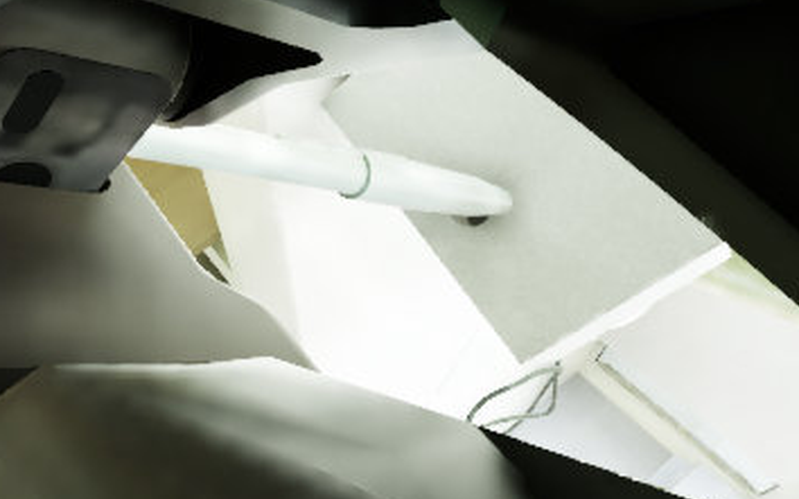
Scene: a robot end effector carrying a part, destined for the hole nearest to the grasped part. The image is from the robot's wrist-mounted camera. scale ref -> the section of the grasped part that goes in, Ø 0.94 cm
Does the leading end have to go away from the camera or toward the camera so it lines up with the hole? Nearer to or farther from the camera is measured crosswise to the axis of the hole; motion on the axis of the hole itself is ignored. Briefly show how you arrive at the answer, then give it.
Leading end at (499, 201), hole at (468, 205)
Gap along the axis ≈ 1.9 mm
Pushed straight in, it lands at (501, 202)
Its miss has a component of 28.6 px toward the camera
Scale that way ≈ 4.51 px/mm
Offset = 28.6 / 4.51 = 6.3 mm
Answer: Away
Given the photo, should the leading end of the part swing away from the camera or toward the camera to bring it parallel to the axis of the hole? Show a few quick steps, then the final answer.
If it were straight, the part would be seen about 16° from end-on
It's seen about 32° from end-on
Its rear end leans 32 - 16 = 16° away from the camera, so its leading end points toward the camera
Answer: Away
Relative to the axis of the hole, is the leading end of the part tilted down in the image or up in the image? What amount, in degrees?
Up, 9 deg
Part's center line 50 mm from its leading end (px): (352, 174)
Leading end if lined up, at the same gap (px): (466, 204)
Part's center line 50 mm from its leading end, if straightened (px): (424, 164)
